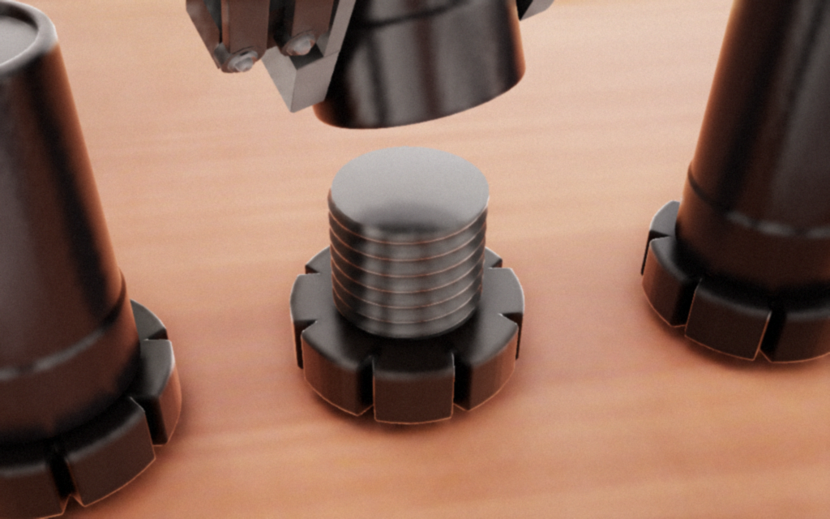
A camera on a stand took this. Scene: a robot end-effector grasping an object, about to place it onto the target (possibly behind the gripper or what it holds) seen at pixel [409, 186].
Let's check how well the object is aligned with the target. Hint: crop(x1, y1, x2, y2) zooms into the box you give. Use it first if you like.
crop(240, 0, 640, 400)
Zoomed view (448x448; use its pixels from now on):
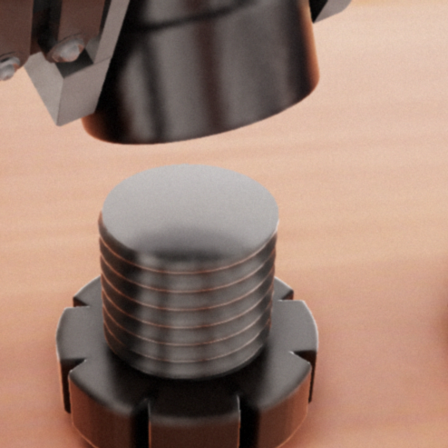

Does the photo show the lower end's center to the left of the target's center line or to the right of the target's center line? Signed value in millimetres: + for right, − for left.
1.8

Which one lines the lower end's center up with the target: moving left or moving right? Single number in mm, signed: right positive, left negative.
-1.8

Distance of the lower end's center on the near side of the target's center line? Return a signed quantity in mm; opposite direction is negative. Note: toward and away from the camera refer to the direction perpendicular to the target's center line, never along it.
2.3

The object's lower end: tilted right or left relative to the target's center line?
right

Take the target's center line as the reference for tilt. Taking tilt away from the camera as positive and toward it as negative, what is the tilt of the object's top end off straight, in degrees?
+10°

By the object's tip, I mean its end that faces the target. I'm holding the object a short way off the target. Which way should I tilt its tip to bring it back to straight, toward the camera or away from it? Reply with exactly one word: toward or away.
away
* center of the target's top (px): (189, 209)
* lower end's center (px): (200, 100)
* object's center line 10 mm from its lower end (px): (189, 45)
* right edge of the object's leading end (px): (320, 76)
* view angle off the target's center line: 57 degrees
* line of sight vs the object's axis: 74 degrees
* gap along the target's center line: 24.6 mm
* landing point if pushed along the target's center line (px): (199, 216)
